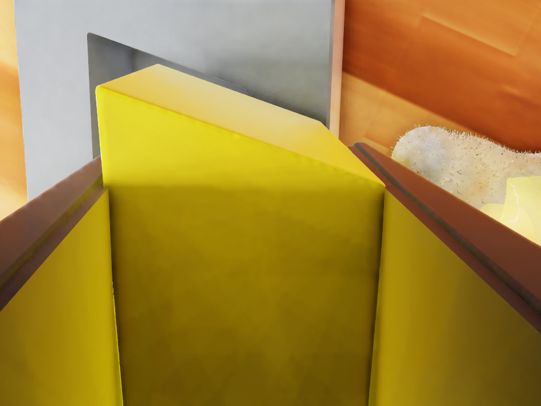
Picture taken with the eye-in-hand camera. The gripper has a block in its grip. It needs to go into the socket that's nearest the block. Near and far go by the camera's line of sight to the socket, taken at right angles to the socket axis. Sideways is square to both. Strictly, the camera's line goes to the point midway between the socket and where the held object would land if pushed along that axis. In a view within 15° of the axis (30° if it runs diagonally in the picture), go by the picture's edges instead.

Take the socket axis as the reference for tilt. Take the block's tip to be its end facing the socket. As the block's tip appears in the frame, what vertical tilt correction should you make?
Tip tilted down

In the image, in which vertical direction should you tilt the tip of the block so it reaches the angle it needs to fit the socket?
Down

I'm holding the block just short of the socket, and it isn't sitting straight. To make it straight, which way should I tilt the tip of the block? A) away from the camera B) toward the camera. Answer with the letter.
B

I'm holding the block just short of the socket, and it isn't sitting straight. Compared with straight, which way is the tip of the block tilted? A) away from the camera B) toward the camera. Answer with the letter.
A

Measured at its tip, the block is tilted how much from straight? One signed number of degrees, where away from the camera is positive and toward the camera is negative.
+10.3°

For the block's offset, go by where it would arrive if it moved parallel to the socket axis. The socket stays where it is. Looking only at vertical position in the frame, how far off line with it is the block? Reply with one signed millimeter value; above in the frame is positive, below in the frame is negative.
-11.1 mm

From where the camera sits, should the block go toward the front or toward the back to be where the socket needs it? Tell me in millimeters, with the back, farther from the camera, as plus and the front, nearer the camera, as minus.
+12.2 mm

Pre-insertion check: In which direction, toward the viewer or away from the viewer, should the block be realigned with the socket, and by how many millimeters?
Away from the viewer, 12.2 mm
